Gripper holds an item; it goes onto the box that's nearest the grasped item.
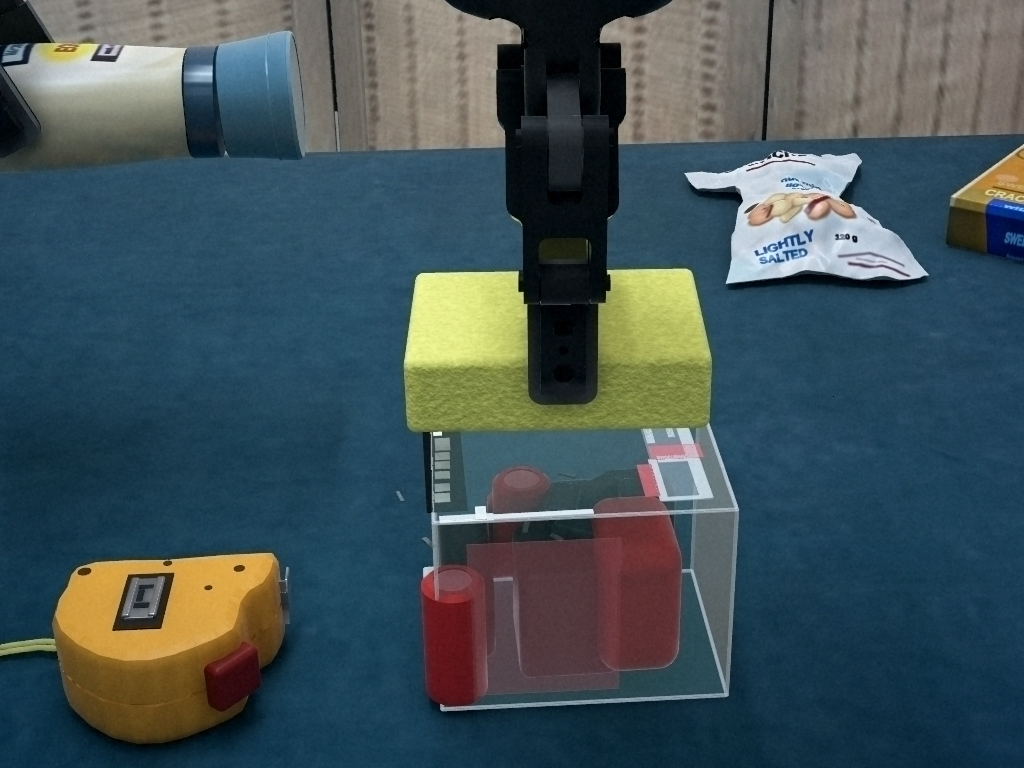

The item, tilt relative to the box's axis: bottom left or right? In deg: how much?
0°
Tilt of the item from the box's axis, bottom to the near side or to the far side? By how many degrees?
Far side, 1°
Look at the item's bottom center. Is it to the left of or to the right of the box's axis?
Left
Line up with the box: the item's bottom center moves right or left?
Right
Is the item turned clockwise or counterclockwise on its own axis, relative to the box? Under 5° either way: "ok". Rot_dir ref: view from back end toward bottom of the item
ok
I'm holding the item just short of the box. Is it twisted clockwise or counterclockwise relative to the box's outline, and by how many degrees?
Clockwise, 4 degrees.
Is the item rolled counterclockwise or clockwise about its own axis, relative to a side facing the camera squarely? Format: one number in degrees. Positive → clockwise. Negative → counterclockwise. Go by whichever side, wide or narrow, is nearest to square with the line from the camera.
-1
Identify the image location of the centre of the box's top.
[571, 454]
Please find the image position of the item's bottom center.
[556, 381]
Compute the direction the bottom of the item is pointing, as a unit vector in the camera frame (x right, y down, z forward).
[0.02, 0.88, 0.48]
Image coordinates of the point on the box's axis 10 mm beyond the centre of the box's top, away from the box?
[571, 429]
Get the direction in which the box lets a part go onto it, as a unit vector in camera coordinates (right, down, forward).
[0.02, 0.89, 0.46]
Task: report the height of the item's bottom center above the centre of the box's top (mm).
29 mm
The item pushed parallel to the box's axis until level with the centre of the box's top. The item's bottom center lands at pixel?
[556, 456]
